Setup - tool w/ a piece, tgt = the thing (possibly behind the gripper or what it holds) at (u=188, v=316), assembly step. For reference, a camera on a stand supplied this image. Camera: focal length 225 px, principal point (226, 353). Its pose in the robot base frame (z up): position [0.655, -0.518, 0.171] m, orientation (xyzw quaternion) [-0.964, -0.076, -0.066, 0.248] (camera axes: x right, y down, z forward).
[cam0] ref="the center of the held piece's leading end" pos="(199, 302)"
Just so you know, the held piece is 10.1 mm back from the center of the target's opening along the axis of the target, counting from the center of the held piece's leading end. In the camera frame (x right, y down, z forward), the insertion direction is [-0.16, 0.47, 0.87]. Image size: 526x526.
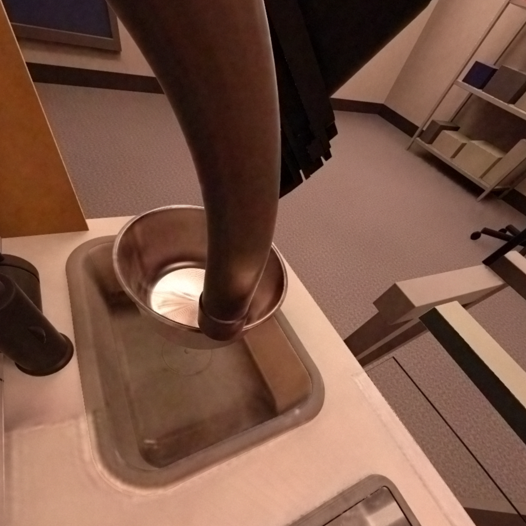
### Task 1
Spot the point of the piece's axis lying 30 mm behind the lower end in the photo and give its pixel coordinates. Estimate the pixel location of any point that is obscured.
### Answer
(204, 277)
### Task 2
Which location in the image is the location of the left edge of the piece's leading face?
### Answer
(145, 294)
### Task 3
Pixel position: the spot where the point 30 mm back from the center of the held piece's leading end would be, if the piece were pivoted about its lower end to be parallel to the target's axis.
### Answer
(201, 276)
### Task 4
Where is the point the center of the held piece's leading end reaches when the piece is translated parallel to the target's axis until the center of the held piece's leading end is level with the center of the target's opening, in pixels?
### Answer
(198, 309)
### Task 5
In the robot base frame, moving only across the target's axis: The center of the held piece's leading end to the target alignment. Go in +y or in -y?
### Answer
-y
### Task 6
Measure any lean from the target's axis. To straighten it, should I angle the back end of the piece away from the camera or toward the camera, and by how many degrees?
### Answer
Away from the camera, 2 degrees
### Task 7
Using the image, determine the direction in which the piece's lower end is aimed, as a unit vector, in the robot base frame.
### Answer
[-0.07, 0.02, -1.00]
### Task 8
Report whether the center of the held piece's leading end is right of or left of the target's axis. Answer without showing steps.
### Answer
Right
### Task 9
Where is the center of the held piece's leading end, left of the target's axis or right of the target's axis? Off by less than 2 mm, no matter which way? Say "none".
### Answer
Right
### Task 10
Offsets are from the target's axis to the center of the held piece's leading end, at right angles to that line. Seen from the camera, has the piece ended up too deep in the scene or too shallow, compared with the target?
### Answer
Too deep
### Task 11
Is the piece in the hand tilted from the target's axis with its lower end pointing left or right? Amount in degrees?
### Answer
Left, 4 degrees
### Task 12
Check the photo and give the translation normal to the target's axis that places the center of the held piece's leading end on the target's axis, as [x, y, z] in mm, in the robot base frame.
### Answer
[-7.8, -9.7, 0.0]
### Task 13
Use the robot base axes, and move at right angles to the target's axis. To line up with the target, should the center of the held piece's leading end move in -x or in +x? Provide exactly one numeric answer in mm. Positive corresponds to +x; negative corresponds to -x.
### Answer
-7.8
